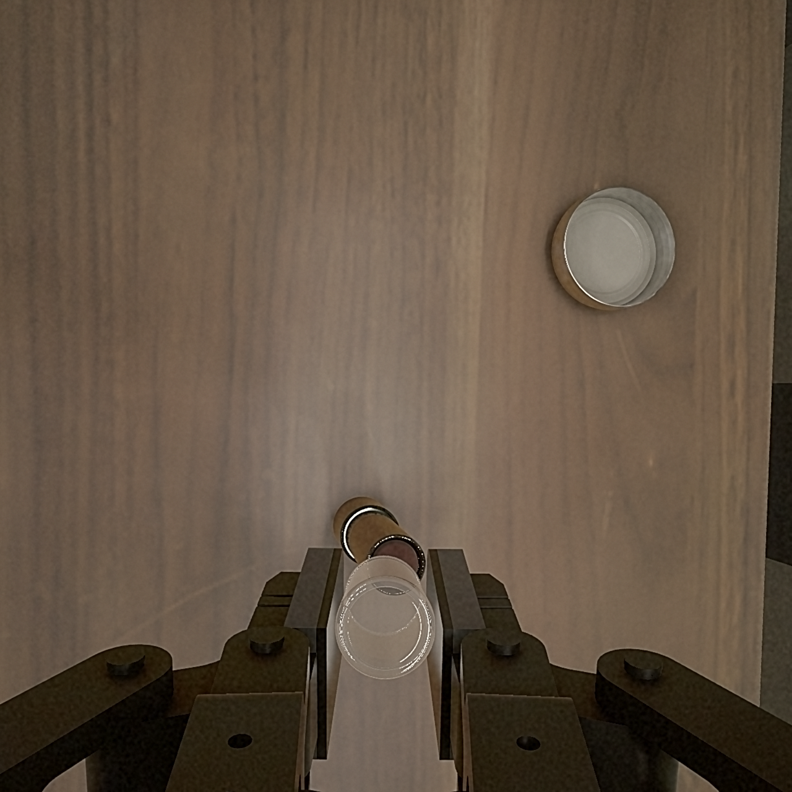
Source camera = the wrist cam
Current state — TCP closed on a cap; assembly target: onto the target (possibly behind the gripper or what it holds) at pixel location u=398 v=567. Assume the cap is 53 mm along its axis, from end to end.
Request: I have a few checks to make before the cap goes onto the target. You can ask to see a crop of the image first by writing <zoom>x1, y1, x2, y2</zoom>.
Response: <zoom>330, 540, 460, 670</zoom>
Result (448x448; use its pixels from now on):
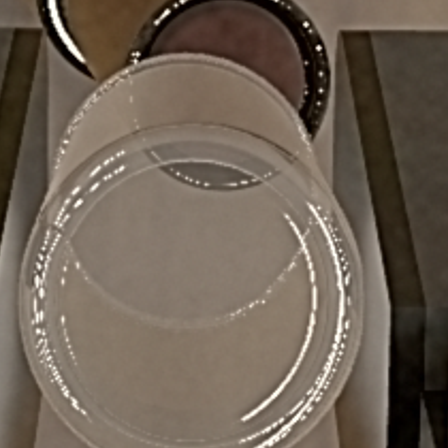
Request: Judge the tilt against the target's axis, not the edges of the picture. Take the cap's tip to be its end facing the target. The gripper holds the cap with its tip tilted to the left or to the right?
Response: The tip is tilted to the right.
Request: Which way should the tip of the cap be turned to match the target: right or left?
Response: Left
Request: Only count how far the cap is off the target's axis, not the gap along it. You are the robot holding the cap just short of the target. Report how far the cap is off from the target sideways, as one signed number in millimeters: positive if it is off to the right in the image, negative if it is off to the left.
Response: -4.1 mm
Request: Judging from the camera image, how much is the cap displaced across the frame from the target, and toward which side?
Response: 4.1 mm toward the left
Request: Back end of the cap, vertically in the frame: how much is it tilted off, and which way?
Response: 8.7°, up
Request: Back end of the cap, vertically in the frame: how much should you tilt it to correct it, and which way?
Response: 8.7°, down
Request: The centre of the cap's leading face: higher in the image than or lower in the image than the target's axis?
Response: Lower
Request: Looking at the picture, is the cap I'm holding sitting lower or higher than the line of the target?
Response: lower
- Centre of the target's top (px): [236, 95]
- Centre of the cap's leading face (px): [185, 187]
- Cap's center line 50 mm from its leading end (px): [191, 294]
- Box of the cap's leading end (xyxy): [53, 53, 316, 323]
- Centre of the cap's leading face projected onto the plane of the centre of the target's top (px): [179, 178]
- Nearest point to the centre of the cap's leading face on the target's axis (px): [243, 103]
